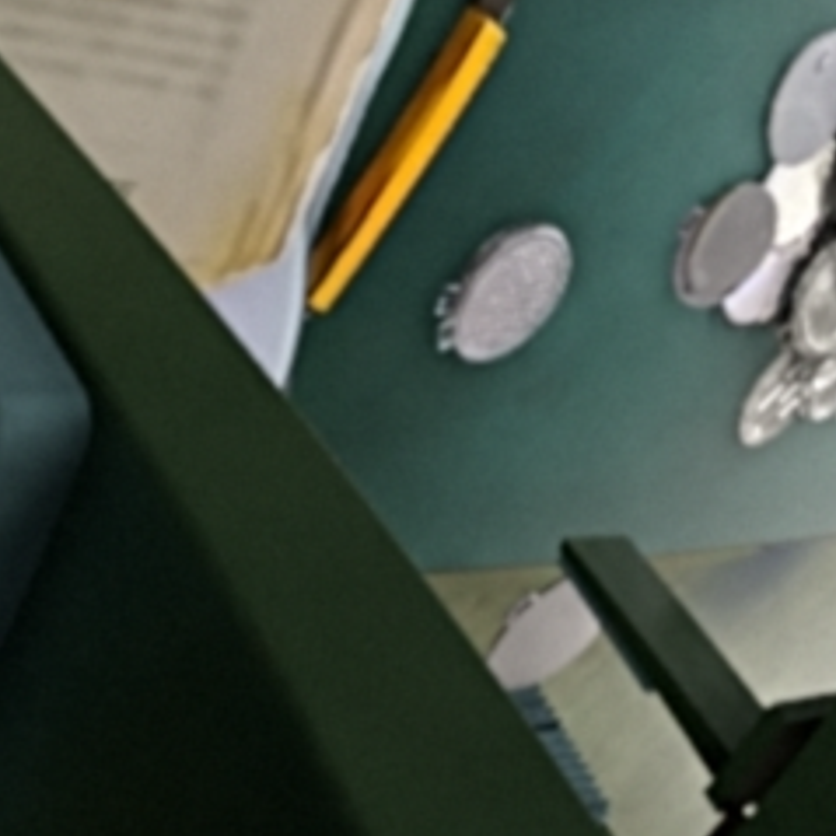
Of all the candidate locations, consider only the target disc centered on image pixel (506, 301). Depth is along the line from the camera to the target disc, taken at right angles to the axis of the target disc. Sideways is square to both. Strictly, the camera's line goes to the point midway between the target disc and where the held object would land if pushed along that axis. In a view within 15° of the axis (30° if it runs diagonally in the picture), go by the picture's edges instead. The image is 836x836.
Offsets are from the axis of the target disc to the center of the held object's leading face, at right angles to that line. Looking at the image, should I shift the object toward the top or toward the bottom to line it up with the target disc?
Shift it toward the top of the image.
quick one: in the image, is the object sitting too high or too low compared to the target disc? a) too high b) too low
b
